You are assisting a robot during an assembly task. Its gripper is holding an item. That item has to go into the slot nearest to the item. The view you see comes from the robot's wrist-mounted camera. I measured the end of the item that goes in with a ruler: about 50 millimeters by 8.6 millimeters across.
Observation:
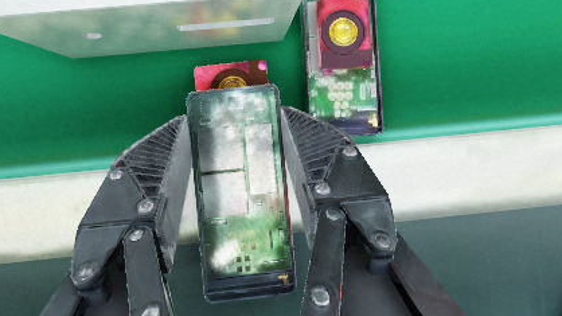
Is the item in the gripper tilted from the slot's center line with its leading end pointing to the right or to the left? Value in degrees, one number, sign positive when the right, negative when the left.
-1
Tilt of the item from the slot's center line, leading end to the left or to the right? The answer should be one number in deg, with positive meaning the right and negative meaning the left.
-1
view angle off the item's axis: 85°
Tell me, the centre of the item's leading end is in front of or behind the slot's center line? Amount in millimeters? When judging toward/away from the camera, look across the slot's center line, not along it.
Hard to tell from this view: probably between 0.0 mm and 11.0 mm behind. A closer look or another angle would help.
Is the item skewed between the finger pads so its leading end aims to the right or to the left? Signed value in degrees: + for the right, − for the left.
0
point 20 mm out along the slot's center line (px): x=229, y=61
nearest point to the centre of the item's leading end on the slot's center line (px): x=232, y=87
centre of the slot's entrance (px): x=226, y=24
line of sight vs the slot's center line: 73°
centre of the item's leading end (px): x=232, y=88
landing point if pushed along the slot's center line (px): x=226, y=26
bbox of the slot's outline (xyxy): [176, 17, 274, 31]
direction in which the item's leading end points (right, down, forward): [-0.10, -0.99, 0.00]
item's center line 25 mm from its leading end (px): x=237, y=133
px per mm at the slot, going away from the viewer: 0.6
